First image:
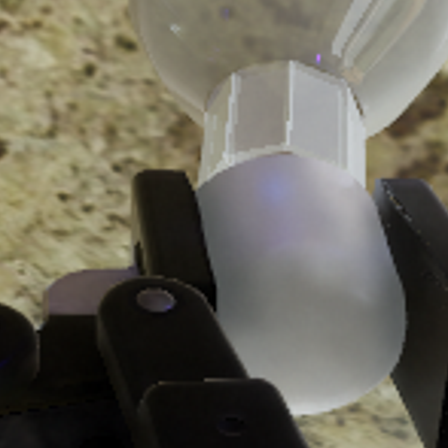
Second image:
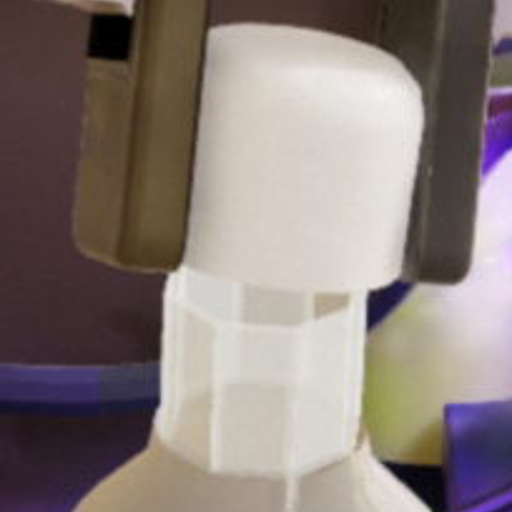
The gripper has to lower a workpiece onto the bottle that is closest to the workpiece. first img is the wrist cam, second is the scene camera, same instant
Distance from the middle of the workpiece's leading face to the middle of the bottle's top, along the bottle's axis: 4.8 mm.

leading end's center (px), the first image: [275, 238]
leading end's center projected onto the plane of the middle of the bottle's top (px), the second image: [269, 291]
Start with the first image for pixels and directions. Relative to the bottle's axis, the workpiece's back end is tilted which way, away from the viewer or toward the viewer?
toward
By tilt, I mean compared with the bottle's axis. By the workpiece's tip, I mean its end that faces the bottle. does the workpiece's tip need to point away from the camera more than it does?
no
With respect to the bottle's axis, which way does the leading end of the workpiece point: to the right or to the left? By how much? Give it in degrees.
left, 11 degrees
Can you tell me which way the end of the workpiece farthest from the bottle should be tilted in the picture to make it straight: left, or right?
Left
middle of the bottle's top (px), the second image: [266, 283]
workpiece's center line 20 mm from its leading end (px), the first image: [299, 337]
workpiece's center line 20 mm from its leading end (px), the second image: [300, 75]
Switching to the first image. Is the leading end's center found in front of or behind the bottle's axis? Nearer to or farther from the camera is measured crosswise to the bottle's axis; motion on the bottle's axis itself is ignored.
behind
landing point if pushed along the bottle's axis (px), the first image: [277, 213]
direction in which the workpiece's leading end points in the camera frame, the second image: [-0.17, 0.96, 0.24]
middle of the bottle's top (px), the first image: [279, 204]
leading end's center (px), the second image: [271, 252]
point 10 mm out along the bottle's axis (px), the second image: [269, 202]
